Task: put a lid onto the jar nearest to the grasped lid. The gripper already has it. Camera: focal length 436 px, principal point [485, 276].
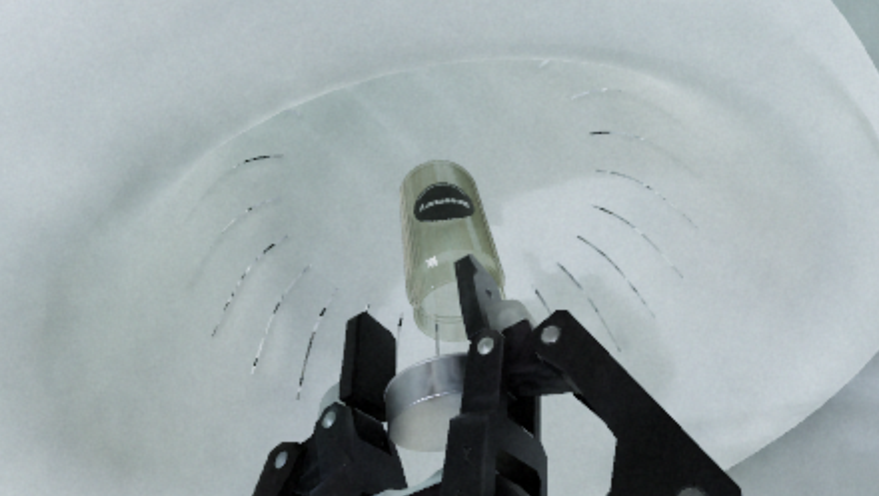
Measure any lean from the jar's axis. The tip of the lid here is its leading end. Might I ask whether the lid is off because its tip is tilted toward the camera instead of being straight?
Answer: Yes
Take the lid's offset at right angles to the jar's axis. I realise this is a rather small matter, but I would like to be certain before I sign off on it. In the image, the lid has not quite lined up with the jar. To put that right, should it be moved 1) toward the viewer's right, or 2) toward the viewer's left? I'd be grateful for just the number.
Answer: 1
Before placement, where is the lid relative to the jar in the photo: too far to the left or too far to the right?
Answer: It's too far to the left.
